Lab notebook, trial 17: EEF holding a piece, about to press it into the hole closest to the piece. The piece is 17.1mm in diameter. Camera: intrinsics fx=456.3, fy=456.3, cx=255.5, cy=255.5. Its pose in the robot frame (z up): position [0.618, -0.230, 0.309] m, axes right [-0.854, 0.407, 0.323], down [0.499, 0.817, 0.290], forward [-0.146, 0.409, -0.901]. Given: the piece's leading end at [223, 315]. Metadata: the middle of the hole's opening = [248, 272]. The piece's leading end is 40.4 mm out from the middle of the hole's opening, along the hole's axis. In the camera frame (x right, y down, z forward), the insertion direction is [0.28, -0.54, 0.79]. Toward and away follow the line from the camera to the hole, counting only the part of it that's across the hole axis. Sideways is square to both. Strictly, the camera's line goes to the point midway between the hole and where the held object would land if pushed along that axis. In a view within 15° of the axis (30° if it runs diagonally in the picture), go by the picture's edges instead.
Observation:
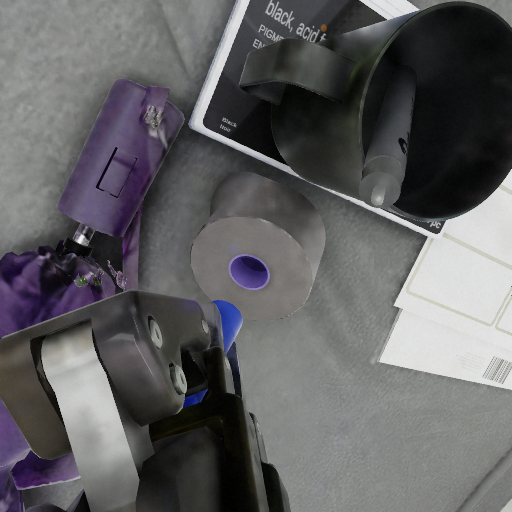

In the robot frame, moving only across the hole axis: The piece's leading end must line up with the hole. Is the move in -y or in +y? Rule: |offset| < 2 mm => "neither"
+y
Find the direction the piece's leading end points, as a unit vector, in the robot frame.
[-0.62, 0.03, -0.78]
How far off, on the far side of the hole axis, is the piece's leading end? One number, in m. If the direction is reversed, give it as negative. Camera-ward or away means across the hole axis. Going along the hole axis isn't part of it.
-0.0059
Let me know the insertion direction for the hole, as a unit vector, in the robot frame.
[-0.63, 0.00, -0.78]
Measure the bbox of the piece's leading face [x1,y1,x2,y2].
[205, 299, 242, 331]
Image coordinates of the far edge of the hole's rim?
[242, 285]
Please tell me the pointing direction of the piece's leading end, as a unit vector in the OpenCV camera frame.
[0.29, -0.51, 0.81]
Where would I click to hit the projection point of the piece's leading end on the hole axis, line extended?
[221, 325]
